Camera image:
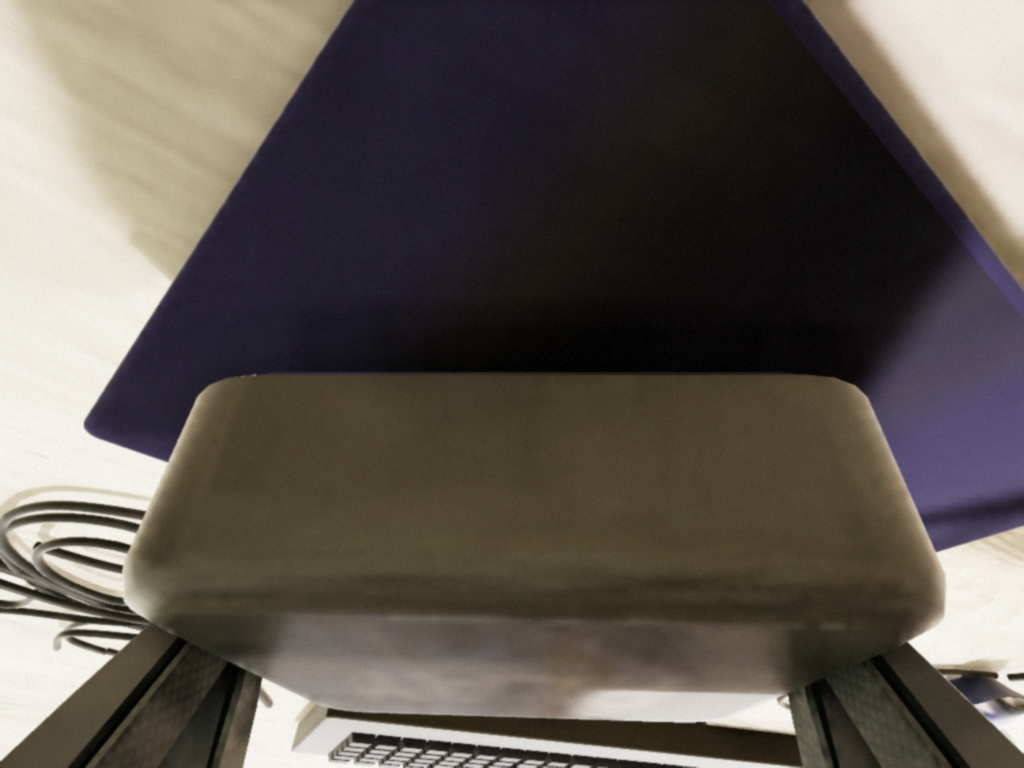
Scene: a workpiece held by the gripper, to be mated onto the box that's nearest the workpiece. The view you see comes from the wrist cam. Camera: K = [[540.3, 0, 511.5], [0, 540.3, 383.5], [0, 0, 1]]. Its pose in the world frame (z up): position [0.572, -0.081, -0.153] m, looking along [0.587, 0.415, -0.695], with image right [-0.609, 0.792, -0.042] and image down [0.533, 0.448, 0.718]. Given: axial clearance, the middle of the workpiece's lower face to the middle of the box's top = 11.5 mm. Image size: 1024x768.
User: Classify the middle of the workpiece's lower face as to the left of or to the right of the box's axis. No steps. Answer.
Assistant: Left

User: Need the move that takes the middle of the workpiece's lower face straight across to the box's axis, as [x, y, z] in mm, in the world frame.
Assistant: [-9.7, 14.7, 0.0]

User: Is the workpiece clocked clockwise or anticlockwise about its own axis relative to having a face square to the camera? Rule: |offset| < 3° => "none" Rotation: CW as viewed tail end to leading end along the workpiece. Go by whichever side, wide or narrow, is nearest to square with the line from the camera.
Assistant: none

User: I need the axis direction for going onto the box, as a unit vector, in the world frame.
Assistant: [0.00, 0.00, -1.00]

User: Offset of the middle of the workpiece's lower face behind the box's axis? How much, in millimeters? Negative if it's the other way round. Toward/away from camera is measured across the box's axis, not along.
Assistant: -3.1

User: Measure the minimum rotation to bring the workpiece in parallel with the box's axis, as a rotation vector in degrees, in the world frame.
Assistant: [4, -4, 0]

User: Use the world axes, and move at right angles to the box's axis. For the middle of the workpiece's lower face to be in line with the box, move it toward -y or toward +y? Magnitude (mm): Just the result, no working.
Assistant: 14.7 mm +y

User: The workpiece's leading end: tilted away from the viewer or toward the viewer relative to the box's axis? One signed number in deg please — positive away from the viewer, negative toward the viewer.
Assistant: -5.9

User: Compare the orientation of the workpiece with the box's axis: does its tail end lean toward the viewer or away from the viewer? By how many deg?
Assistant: 5.9° away
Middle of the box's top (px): [617, 458]
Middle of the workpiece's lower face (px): [525, 503]
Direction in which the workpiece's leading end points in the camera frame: [0.03, -0.79, 0.62]
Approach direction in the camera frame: [0.04, -0.72, 0.70]
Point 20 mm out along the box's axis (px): [628, 554]
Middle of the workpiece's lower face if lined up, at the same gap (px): [623, 510]
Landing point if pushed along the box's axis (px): [527, 451]
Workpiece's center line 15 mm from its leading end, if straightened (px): [523, 584]
